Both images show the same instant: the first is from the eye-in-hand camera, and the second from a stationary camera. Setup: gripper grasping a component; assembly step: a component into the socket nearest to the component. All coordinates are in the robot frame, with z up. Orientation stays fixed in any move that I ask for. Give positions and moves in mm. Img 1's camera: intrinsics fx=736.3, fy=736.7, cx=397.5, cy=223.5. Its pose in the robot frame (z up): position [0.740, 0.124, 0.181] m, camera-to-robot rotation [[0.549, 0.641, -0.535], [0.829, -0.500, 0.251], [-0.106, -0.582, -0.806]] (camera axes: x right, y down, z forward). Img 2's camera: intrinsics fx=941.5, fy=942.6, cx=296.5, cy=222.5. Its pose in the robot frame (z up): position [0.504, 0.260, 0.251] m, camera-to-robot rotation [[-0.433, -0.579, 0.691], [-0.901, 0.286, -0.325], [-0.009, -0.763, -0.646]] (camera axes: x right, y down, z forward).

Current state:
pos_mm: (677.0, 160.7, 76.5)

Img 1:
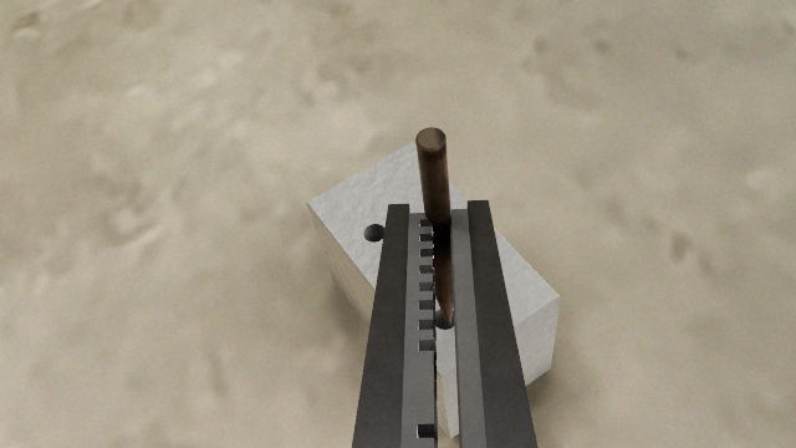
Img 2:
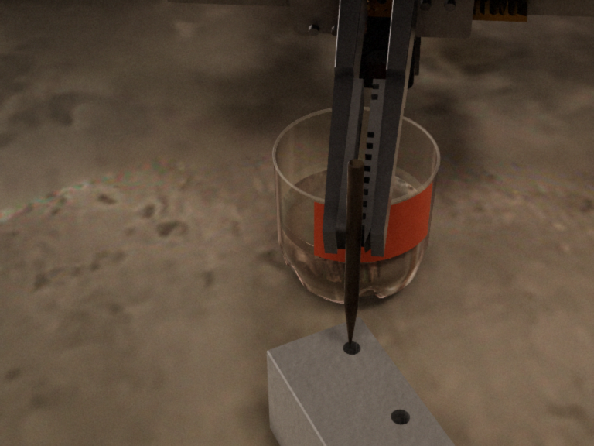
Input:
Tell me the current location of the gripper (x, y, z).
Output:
(677.0, 160.7, 76.5)
